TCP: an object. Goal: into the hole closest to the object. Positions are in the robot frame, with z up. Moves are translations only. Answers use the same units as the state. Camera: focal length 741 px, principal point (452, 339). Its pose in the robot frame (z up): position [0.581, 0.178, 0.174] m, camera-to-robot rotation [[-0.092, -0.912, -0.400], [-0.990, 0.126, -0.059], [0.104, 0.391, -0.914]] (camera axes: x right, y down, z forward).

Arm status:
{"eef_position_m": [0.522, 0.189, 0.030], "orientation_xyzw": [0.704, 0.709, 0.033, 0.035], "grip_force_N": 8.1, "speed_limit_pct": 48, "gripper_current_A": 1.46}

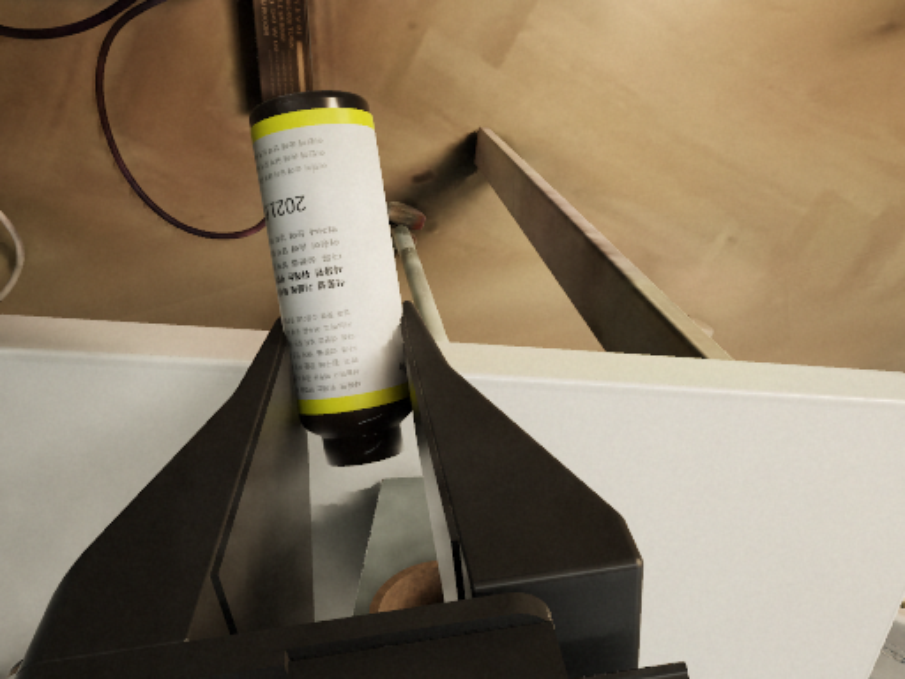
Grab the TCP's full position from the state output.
[0.522, 0.189, 0.030]

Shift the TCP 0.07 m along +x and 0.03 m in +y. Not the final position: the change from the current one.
[0.070, 0.030, 0.000]

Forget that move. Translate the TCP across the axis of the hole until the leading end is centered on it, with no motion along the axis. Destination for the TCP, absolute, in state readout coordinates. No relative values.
[0.522, 0.179, 0.038]
